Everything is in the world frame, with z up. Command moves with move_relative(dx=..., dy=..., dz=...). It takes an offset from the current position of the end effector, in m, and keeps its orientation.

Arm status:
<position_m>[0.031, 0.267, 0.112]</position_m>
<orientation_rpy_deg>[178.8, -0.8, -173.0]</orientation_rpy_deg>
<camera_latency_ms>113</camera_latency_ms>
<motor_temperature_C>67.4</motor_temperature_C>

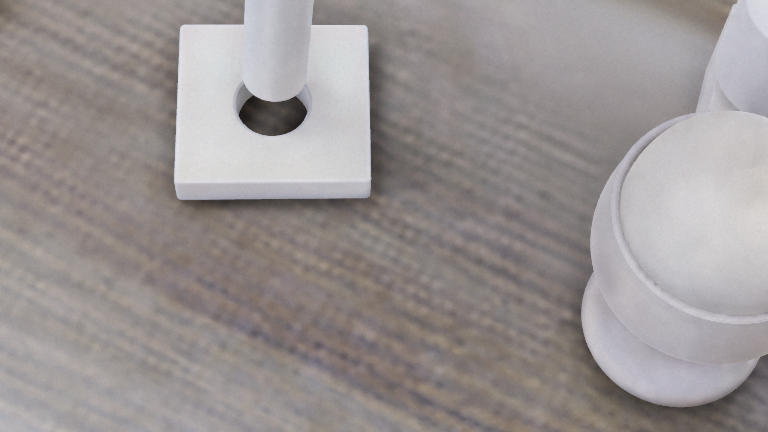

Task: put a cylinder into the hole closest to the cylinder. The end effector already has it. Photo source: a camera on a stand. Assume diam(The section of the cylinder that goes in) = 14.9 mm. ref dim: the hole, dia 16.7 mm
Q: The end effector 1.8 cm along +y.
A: move_relative(dx=0.000, dy=0.018, dz=0.000)
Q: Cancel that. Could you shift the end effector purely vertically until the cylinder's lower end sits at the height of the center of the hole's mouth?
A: move_relative(dx=0.000, dy=0.000, dz=-0.009)
